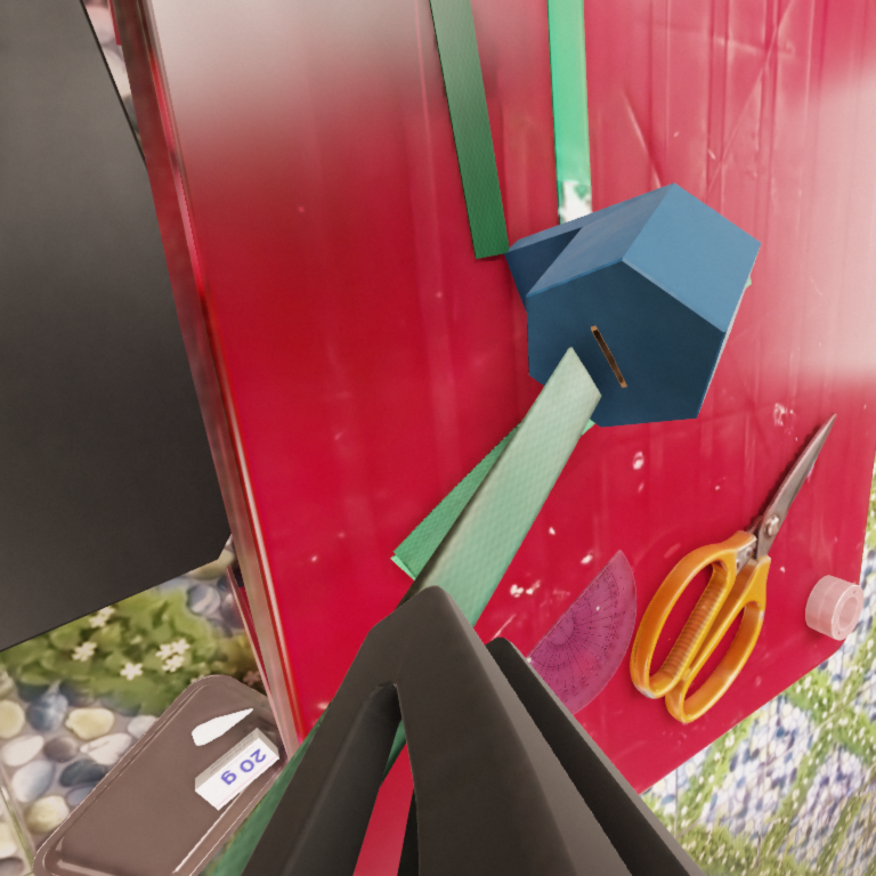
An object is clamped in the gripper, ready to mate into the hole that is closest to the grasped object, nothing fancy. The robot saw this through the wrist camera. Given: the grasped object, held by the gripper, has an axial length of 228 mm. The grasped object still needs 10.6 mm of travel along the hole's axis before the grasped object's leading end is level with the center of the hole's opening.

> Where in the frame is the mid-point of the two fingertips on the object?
[443, 635]

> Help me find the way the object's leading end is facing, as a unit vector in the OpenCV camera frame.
[0.55, -0.68, 0.49]

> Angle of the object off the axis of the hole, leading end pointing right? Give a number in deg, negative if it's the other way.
+0.7

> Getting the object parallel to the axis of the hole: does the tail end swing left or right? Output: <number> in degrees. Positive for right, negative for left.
+0.7

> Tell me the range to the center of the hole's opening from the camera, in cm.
12.9 cm

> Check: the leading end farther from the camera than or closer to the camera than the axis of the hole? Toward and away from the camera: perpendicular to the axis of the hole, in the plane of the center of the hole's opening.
Closer

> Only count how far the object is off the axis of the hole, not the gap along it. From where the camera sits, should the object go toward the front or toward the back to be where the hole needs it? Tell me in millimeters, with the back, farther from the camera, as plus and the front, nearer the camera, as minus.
+2.4 mm

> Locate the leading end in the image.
[586, 371]

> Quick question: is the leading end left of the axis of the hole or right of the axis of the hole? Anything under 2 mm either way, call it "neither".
Left

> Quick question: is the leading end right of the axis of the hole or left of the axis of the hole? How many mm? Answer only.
Left, 3.1 mm

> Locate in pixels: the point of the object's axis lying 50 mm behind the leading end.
[485, 529]

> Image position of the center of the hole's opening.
[609, 357]

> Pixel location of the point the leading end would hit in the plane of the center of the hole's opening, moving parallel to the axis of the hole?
[602, 345]

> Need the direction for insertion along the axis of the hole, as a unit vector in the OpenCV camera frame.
[0.53, -0.68, 0.50]
